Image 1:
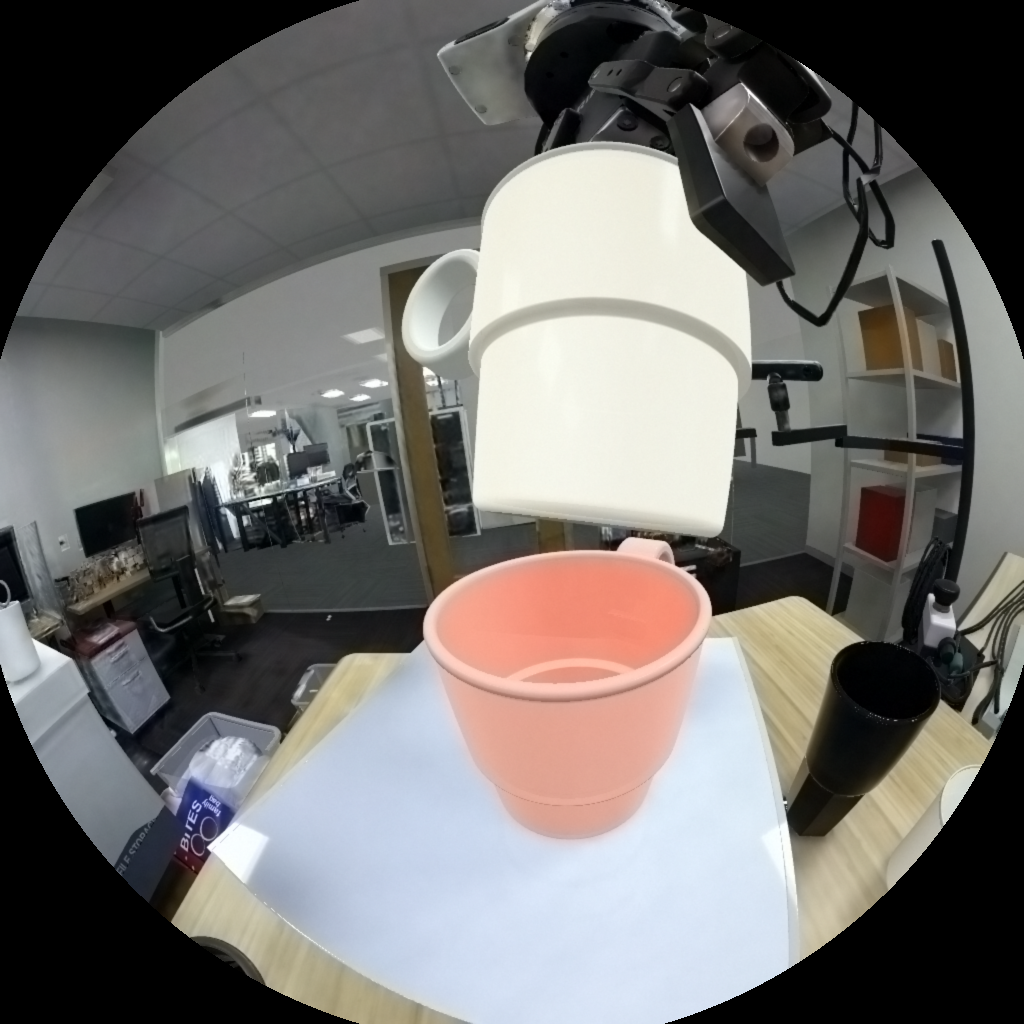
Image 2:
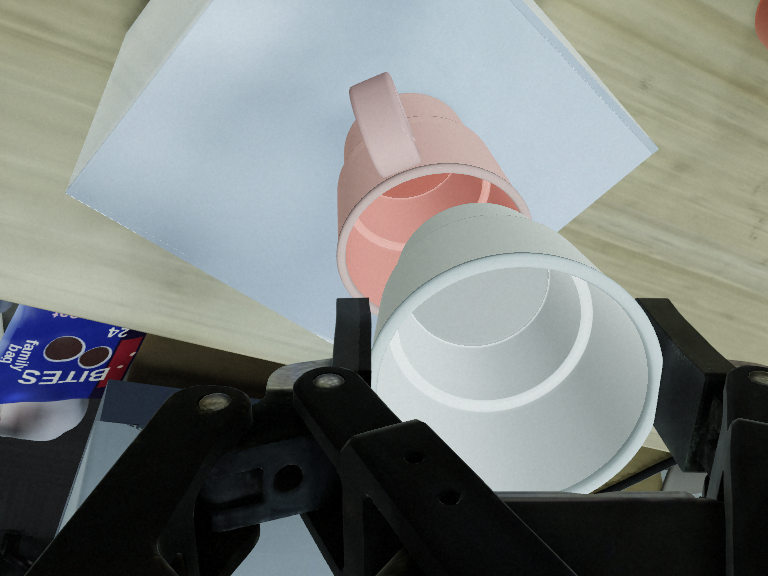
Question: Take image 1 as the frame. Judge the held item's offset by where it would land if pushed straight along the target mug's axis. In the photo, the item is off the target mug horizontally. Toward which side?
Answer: The right side
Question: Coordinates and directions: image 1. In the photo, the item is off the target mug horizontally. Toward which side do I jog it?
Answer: The left side
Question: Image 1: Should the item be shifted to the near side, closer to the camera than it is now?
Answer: No
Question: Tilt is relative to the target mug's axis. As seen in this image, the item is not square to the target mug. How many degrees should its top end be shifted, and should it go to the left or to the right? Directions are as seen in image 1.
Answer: 11 degrees, to the left
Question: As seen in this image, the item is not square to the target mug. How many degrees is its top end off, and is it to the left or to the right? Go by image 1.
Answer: 11 degrees, to the right
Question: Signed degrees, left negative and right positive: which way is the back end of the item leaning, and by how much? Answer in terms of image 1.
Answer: +11°
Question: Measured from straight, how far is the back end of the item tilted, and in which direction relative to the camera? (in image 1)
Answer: 16°, away from the camera
